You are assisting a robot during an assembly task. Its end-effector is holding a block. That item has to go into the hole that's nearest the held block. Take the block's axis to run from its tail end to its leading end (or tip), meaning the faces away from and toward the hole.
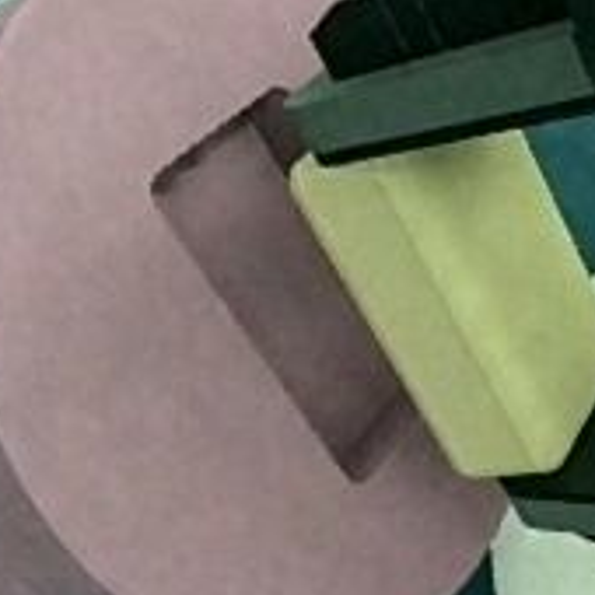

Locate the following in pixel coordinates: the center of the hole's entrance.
x=320, y=287
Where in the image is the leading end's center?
x=417, y=285
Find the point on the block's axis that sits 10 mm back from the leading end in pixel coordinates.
x=488, y=271
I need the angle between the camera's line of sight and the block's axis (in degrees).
53
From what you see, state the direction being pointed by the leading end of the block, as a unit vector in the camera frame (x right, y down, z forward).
[-0.83, 0.11, 0.54]
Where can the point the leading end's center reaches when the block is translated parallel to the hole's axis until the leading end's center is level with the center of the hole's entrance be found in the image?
x=331, y=304
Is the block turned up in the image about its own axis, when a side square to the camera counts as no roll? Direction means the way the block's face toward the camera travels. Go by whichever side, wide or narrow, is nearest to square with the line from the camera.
no
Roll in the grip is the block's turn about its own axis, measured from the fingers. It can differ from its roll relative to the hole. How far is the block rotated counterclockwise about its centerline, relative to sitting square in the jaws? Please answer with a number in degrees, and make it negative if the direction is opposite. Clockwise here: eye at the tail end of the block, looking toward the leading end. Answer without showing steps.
0
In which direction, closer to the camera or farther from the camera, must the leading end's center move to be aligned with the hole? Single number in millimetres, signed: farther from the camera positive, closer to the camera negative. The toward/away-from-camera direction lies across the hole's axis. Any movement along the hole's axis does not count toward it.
-1.1
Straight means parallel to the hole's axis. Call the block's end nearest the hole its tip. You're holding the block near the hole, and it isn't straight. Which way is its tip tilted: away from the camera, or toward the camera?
toward
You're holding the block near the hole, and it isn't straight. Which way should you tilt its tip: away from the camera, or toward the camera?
away
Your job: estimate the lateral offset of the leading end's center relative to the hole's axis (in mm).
2.6
